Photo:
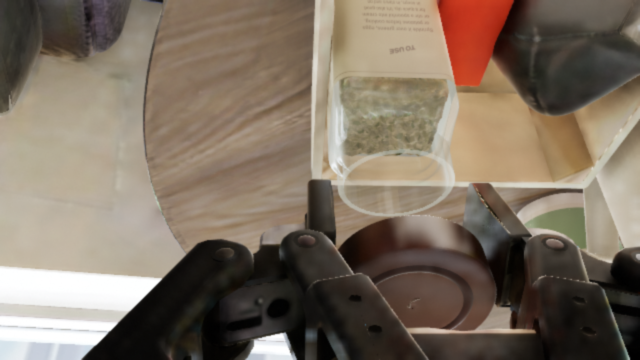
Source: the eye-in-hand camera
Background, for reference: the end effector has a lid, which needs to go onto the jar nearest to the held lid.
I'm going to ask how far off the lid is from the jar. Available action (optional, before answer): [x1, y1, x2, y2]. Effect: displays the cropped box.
[240, 20, 580, 360]
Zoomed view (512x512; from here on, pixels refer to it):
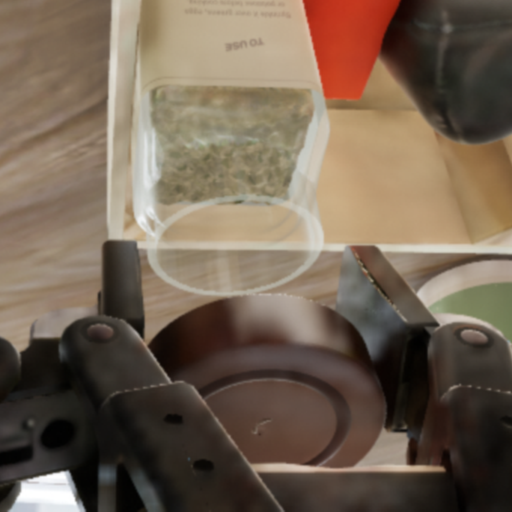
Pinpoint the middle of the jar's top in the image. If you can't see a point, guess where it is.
(234, 249)
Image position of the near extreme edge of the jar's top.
(228, 195)
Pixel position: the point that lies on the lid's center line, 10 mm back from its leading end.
(258, 420)
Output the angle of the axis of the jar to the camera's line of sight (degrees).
56
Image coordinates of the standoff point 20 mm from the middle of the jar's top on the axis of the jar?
(244, 329)
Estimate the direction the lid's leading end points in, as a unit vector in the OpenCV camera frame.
[-0.01, -0.62, 0.78]
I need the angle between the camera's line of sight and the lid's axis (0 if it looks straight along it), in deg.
49
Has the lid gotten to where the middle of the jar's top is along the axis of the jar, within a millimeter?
no
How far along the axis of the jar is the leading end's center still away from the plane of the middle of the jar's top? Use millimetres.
33 mm
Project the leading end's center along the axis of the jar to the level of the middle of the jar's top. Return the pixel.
(234, 236)
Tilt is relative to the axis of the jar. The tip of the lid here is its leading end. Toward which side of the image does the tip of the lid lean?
Left
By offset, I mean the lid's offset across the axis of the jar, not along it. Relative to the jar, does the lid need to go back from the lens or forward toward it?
Back from the lens, 5 mm.
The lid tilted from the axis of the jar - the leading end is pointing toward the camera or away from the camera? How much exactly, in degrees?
16 degrees away
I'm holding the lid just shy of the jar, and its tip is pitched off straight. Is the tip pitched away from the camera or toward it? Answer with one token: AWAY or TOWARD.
AWAY
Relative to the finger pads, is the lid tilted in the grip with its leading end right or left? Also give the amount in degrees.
1 degree right
